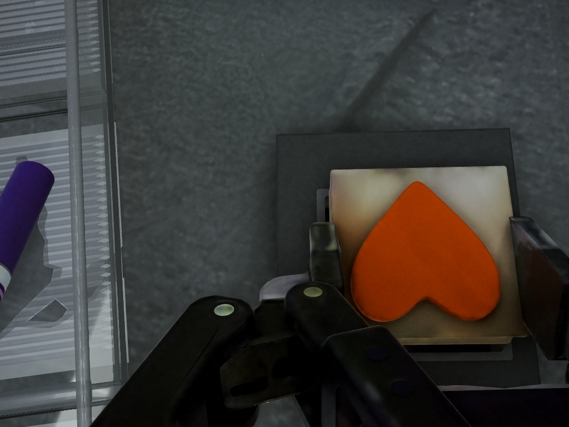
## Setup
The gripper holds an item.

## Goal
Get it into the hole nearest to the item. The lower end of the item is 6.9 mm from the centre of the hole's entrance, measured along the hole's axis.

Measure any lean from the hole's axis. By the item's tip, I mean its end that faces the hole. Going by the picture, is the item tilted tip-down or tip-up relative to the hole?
tip-down

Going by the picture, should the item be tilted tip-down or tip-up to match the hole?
tip-up

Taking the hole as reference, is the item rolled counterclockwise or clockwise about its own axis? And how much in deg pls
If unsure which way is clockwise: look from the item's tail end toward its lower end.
0 degrees

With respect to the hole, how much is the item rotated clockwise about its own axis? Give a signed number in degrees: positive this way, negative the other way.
0

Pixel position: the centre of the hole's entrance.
(410, 270)

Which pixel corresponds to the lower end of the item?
(414, 264)

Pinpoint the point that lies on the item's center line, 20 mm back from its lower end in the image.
(426, 246)

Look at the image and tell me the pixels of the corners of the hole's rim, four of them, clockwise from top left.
(324, 196), (486, 192), (503, 351), (329, 353)

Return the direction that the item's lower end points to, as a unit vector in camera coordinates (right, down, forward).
[0.04, 0.32, 0.94]

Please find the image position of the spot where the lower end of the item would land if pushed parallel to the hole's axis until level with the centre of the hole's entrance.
(410, 268)

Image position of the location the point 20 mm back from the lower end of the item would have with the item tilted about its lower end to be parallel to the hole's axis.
(426, 250)
